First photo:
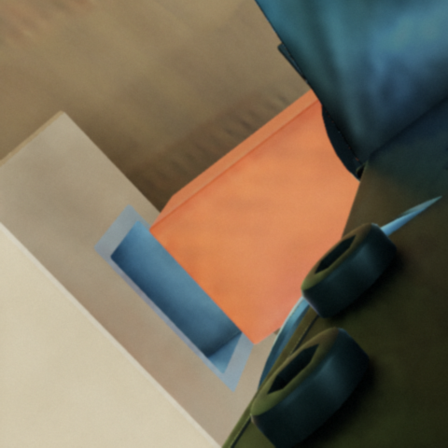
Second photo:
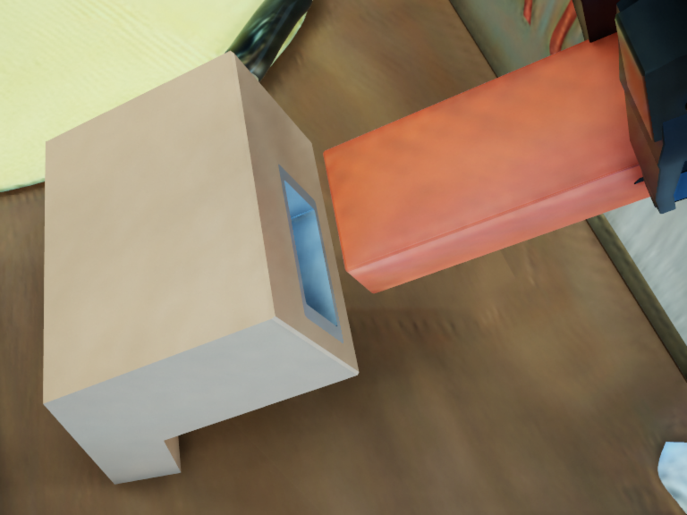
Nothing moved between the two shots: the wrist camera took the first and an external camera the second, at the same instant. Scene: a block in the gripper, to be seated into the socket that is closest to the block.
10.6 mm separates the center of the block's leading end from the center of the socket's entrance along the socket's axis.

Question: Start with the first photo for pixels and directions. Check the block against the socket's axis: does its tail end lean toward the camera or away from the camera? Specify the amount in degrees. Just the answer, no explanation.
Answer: Toward, 1°

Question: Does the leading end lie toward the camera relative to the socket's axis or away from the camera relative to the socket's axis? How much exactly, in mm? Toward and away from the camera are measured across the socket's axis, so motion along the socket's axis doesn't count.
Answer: Toward, 4 mm

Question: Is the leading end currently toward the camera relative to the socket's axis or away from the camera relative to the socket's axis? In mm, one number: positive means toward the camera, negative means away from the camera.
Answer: 4
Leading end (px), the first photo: (211, 270)
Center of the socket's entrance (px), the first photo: (179, 295)
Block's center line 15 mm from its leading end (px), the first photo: (274, 223)
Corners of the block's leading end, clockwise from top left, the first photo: (170, 196), (271, 306), (254, 347), (146, 230)
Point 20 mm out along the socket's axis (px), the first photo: (259, 232)
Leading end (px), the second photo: (346, 222)
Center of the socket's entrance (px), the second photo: (310, 252)
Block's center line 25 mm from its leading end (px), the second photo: (463, 177)
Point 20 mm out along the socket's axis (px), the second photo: (397, 218)
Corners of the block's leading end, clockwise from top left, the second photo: (321, 150), (348, 180), (372, 295), (344, 272)
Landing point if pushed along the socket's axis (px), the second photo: (300, 241)
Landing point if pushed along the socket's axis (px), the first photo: (169, 304)
